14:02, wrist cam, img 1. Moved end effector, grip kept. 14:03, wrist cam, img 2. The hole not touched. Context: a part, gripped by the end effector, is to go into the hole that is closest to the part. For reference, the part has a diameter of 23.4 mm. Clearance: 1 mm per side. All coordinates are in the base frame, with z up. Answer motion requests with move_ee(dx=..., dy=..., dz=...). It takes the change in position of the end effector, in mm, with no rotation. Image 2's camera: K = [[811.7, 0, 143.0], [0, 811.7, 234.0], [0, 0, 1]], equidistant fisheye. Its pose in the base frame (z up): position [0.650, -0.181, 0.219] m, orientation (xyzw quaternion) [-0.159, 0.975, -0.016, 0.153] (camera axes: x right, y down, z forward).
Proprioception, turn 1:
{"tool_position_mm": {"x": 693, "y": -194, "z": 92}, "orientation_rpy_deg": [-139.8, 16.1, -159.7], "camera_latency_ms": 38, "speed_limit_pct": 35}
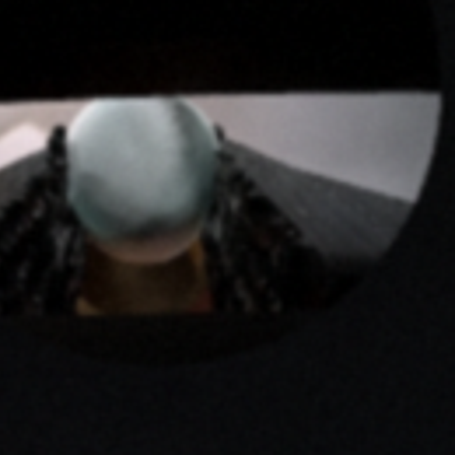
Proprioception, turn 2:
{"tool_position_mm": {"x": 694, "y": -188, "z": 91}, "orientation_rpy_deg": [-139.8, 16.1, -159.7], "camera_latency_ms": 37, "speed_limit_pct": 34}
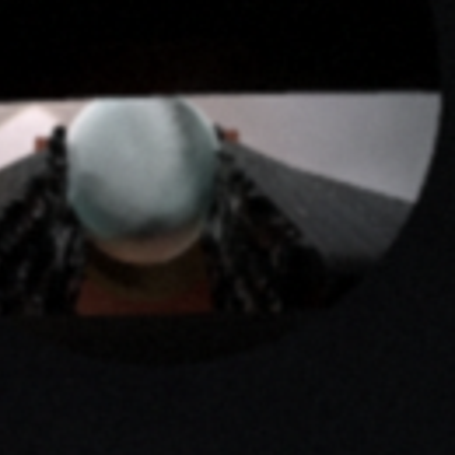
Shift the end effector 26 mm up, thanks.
move_ee(dx=0, dy=0, dz=26)
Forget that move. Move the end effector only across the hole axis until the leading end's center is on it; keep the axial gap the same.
move_ee(dx=-1, dy=2, dz=1)
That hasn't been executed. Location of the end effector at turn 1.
{"x": 693, "y": -194, "z": 92}
